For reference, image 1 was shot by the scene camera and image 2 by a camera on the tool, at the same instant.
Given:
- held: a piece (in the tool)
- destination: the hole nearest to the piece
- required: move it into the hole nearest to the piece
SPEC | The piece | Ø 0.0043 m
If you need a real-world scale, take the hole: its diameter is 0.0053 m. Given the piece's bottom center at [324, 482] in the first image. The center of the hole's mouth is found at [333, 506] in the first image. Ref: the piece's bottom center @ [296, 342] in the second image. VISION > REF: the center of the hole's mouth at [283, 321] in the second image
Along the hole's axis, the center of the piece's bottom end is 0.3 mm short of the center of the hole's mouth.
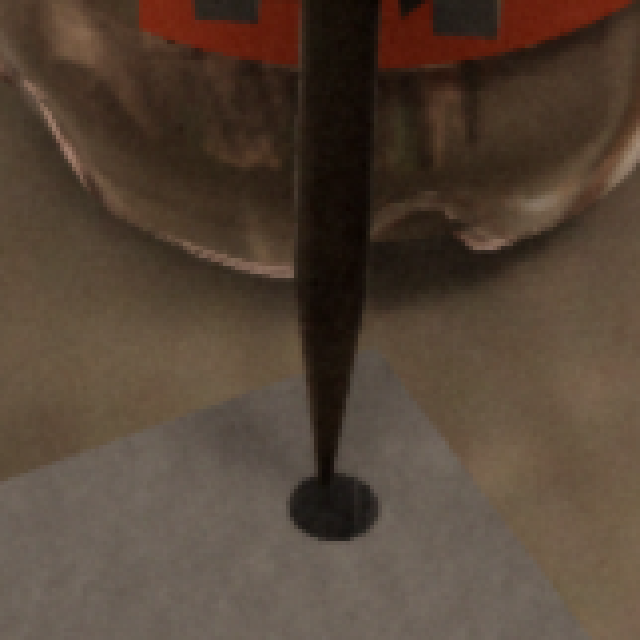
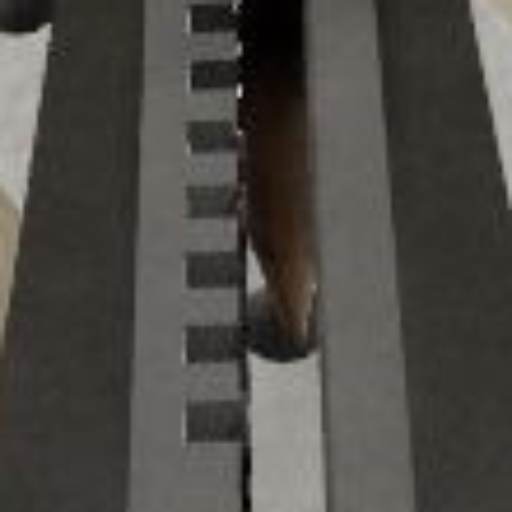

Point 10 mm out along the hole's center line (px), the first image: [338, 389]
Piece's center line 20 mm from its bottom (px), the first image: [333, 225]
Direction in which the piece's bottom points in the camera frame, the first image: [0.01, 0.81, 0.59]
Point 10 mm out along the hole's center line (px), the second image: [273, 235]
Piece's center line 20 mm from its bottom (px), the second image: [281, 185]
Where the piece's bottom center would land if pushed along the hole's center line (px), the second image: [296, 345]
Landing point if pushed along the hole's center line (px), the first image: [324, 485]
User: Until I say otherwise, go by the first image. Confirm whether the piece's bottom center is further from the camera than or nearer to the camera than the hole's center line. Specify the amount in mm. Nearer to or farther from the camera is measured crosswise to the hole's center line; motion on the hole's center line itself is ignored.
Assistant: 1.6 mm further
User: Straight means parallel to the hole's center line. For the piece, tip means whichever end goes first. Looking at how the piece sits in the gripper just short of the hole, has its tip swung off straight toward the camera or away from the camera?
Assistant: Its tip has swung 4° toward the camera.
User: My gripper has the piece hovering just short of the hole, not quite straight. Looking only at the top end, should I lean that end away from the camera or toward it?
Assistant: Toward the camera.
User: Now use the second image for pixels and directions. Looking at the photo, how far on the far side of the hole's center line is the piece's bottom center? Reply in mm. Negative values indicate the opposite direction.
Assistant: -1.6
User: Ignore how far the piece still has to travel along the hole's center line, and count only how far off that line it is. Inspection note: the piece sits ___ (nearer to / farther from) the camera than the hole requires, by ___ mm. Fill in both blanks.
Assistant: Nearer to, 1.6 mm
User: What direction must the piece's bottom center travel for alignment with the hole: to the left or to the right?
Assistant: Left
